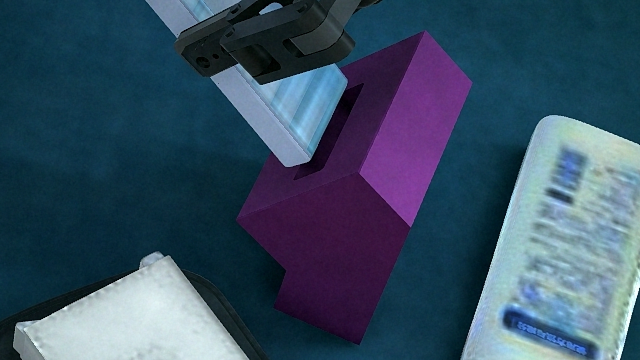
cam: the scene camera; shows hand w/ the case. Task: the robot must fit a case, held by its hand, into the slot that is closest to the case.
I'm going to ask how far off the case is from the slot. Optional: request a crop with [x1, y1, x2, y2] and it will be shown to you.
[210, 50, 410, 250]
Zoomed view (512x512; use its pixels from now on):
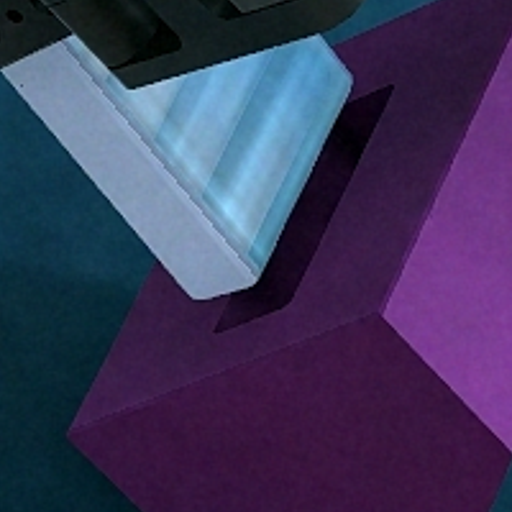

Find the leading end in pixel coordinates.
(278, 192)

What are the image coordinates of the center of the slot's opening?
(305, 207)

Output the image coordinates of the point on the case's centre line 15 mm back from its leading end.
(230, 132)

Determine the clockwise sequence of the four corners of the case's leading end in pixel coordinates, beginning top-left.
(295, 100), (359, 81), (259, 288), (194, 306)

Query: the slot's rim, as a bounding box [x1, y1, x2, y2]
[210, 81, 397, 336]

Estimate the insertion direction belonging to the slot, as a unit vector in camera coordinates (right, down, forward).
[0.64, 0.66, 0.39]

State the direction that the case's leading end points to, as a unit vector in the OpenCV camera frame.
[0.56, 0.69, 0.47]

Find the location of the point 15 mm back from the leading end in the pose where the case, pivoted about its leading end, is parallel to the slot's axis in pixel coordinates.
(223, 135)

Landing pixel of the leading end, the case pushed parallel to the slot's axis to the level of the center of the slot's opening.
(296, 211)

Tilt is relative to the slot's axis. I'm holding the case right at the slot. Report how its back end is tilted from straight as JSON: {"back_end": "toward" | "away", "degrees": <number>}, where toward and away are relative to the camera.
{"back_end": "toward", "degrees": 5}

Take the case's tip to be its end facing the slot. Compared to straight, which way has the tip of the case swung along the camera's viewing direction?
Away from the camera

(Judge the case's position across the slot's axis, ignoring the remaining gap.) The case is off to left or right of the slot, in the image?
Left

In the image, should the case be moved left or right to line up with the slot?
Right

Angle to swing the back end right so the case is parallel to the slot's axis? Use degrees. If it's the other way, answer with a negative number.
-5
